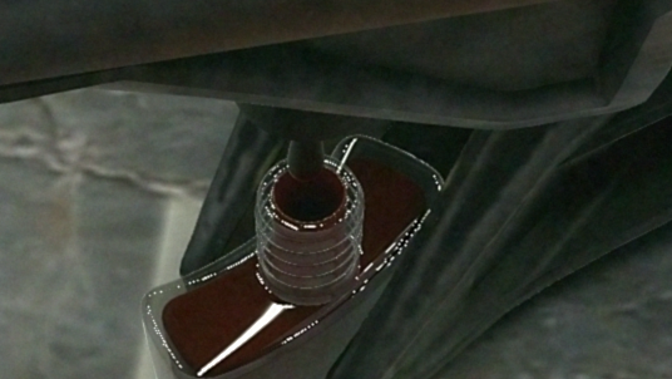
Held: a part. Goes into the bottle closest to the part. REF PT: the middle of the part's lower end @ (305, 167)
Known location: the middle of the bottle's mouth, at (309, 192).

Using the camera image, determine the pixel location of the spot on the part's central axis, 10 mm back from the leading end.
(306, 131)
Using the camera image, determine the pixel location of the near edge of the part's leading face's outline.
(304, 184)
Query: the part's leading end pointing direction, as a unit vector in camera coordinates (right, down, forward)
[0.16, 0.22, 0.96]
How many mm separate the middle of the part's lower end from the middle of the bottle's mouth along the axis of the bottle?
2.2 mm
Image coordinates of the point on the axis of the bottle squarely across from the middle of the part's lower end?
(309, 181)
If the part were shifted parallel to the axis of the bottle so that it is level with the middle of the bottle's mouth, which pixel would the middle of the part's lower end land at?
(304, 178)
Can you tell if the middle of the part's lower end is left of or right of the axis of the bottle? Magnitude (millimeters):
Left, 0.5 mm
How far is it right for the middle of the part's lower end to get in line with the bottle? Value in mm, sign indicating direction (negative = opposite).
0.5
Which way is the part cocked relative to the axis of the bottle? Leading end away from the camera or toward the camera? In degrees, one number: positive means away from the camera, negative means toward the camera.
13
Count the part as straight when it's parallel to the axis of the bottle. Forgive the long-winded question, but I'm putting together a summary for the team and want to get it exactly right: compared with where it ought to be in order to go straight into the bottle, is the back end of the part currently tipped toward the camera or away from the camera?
Toward
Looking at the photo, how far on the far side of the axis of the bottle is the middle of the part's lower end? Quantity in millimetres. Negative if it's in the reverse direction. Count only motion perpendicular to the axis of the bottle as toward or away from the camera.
1.8
